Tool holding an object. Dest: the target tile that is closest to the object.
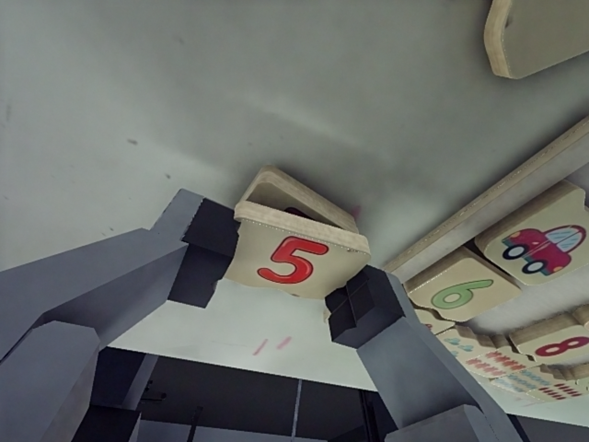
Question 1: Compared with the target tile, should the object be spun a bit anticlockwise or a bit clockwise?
clockwise
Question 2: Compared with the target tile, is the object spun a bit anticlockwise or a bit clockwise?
anticlockwise
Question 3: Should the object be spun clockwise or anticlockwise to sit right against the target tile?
clockwise
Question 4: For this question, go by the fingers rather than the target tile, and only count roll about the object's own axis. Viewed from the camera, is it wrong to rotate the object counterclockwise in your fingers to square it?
Yes
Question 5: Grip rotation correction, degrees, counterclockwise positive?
-9°
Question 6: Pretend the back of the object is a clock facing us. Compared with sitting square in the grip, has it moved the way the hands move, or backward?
It has moved backward, 9°.
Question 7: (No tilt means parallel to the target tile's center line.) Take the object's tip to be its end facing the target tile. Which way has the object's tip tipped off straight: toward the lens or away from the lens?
Toward the lens, by 7°.
